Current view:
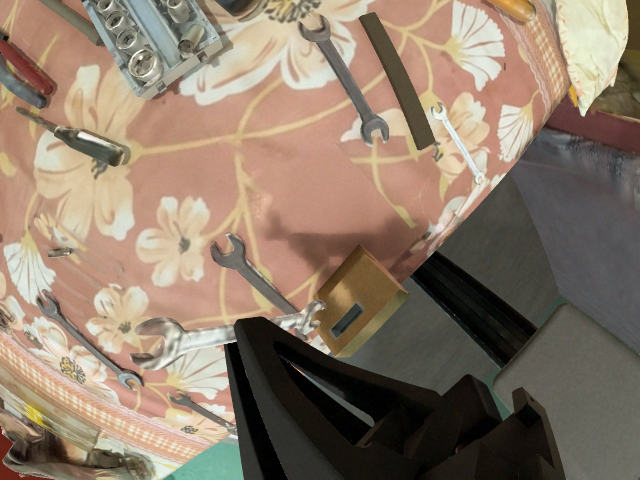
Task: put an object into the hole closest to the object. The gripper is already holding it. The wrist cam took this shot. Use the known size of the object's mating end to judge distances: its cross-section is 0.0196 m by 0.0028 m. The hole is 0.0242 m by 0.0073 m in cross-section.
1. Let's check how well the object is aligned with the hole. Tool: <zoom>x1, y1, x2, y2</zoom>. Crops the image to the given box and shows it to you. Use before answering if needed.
<zoom>280, 270, 410, 400</zoom>
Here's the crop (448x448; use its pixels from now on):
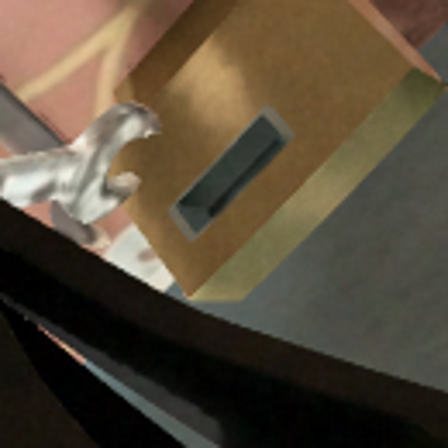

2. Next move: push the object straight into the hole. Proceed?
Not yet. Swing the object's back end 14° up in the image and 6° away from the camera, pivoting on its leading end. Roll it 17° clockwise, as seen from its back end. Then slide it straight in.
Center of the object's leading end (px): [143, 154]
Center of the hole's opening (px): [229, 174]
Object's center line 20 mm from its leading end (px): [68, 171]
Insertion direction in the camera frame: [0.57, 0.34, 0.74]
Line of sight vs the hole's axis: 31°
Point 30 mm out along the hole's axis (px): [132, 152]
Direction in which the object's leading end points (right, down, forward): [0.53, 0.10, 0.84]
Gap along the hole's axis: 2.62 cm
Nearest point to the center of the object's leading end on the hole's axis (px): [146, 155]
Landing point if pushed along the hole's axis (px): [227, 173]
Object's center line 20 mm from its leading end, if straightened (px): [63, 135]
